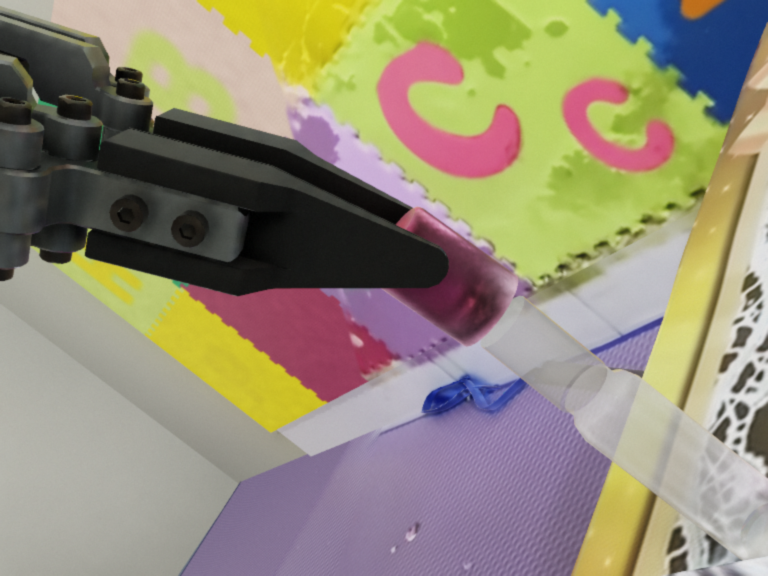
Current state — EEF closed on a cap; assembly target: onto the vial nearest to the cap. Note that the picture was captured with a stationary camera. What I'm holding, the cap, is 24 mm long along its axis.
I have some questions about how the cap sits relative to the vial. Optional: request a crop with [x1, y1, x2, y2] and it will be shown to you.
[420, 230, 560, 370]
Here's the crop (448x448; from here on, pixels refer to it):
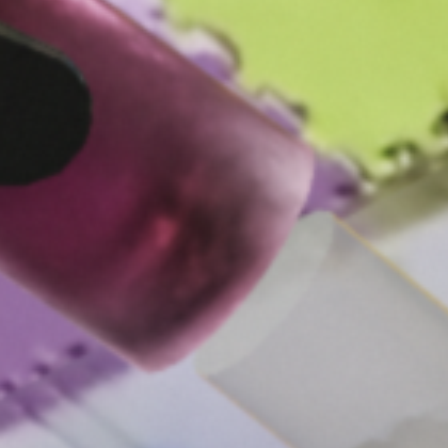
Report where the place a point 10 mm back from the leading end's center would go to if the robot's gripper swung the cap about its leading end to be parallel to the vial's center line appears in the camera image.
(96, 154)
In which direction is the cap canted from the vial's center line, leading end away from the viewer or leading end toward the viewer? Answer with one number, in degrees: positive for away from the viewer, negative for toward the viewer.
1
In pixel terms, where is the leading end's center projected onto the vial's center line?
(222, 260)
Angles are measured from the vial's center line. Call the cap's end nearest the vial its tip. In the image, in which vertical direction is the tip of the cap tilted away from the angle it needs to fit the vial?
Up
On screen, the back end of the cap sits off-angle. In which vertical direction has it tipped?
Down
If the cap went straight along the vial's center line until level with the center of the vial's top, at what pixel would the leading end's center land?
(263, 289)
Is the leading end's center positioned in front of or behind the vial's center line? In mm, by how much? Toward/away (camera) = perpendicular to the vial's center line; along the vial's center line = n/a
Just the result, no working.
0 mm
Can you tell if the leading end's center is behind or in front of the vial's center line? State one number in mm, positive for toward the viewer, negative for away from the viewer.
0
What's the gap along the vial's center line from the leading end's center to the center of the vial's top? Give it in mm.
3 mm
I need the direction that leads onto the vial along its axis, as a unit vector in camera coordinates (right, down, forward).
[0.77, 0.61, 0.17]
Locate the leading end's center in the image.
(223, 257)
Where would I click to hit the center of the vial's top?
(262, 292)
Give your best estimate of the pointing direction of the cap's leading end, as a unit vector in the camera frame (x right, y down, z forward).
[0.81, 0.56, 0.18]
